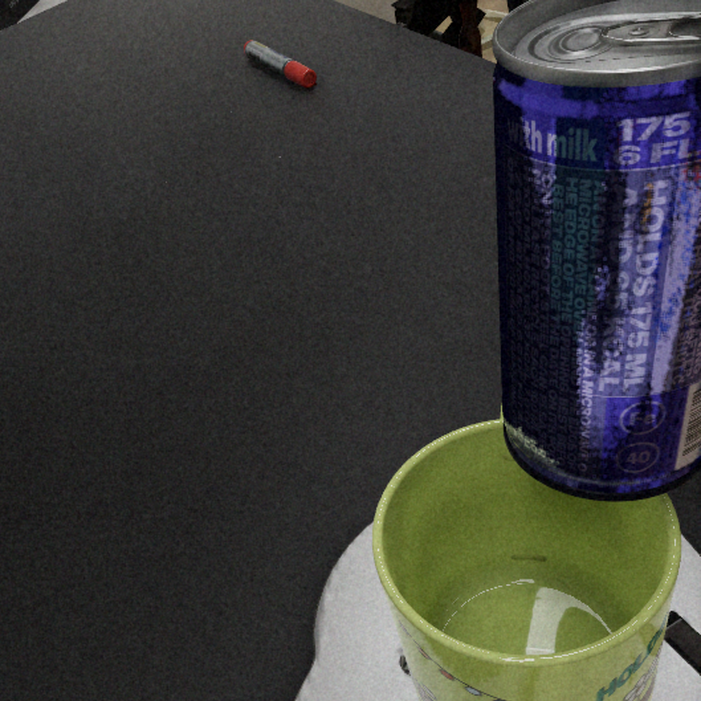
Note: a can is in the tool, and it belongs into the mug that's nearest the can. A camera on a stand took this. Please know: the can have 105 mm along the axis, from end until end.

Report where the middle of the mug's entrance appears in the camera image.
(517, 525)
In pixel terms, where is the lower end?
(604, 429)
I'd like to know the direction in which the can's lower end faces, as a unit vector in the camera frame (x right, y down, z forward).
[0.21, 0.73, 0.66]
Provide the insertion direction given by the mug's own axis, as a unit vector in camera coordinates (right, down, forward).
[0.25, 0.66, 0.70]
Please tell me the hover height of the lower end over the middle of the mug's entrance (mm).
27.5 mm
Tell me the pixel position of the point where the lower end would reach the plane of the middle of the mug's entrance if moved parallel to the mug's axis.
(600, 491)
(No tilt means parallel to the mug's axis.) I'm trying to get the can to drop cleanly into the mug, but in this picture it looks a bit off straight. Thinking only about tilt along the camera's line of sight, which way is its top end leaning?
Away from the camera
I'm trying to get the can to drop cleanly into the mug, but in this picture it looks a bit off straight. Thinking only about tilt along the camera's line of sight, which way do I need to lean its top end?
Toward the camera
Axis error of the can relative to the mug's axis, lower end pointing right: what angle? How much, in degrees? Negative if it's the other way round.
-2
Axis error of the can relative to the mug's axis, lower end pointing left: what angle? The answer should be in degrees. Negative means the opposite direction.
2
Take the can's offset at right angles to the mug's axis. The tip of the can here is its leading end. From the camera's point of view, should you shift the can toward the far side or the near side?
The near side
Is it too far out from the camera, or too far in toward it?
Too far out from the camera, 13.0 mm.
